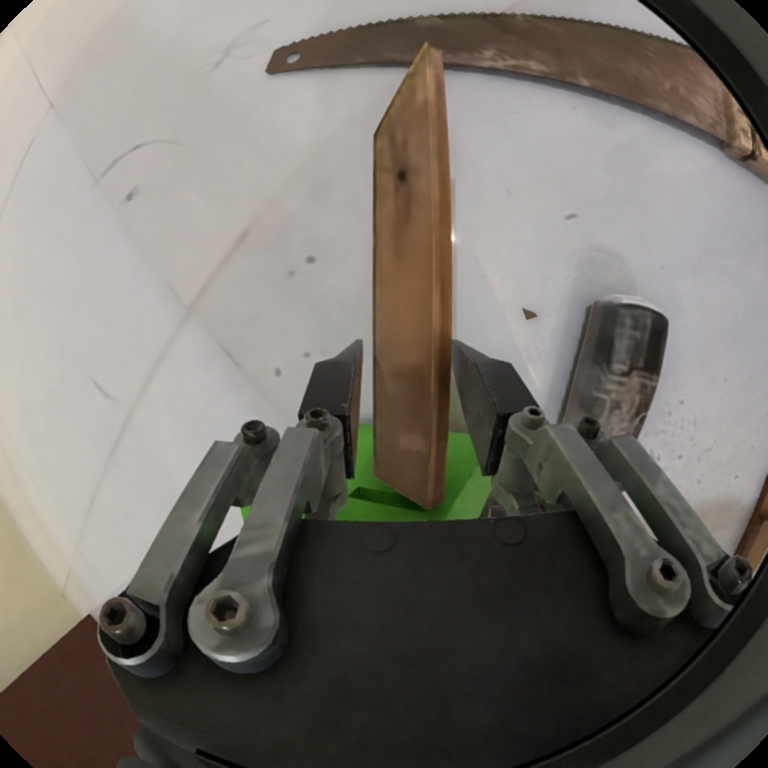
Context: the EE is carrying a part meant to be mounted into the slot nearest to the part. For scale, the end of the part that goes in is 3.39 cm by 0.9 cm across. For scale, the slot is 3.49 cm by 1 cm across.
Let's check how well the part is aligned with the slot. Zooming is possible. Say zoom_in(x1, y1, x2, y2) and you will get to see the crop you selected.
zoom_in(220, 140, 630, 550)
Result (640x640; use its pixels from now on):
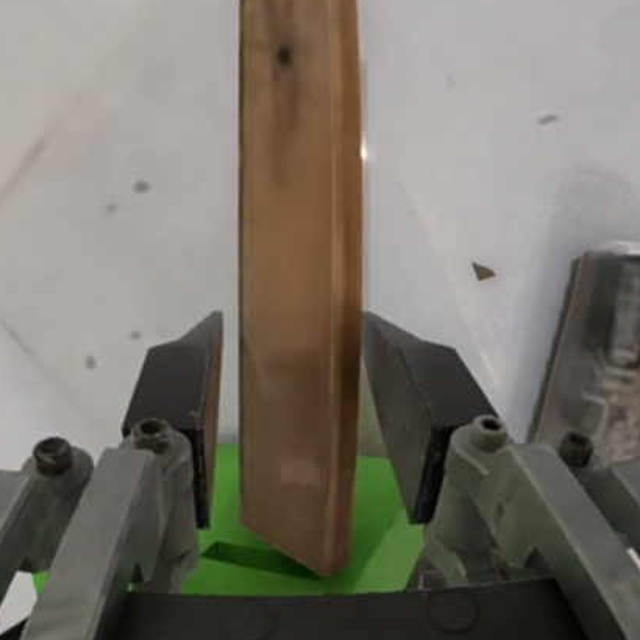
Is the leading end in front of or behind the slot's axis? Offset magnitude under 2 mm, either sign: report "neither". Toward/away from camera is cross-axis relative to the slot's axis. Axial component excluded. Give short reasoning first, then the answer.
Leading end at [291, 547], slot at [264, 560]
Gap along the axis ≈ 3.7 mm
Pushed straight in, it lands at [291, 559]
Its miss has a component of 0.7 px toward the viewer
Scale that way ≈ 1.88 px/mm
Offset = 0.7 / 1.88 = 0.4 mm
=> neither
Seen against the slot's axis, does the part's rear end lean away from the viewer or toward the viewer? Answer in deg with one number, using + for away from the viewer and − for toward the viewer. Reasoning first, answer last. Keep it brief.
If it were straight, the part would be seen about 61° from end-on
It's seen about 62° from end-on
Its rear end leans 62 - 61 = 1° away from the viewer, so its leading end points toward the viewer
=> 1
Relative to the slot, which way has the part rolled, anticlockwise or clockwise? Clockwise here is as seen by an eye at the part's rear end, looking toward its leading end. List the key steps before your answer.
Across its leading end, its midline runs from [277, 552] to [304, 542]
Matched to the slot, that would run from [283, 554] to [298, 539]
So it's rolled about 26° clockwise
=> clockwise
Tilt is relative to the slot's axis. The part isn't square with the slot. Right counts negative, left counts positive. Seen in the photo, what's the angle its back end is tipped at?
-4°
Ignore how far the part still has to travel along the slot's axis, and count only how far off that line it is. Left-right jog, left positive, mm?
7.2 mm
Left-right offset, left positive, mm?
-7.2 mm
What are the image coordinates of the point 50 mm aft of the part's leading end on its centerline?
[295, 353]
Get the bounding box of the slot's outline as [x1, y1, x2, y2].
[197, 540, 333, 581]
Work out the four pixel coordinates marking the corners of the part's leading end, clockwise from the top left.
[238, 529], [264, 520], [350, 566], [323, 578]
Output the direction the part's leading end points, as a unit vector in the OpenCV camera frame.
[0.00, 0.98, 0.18]
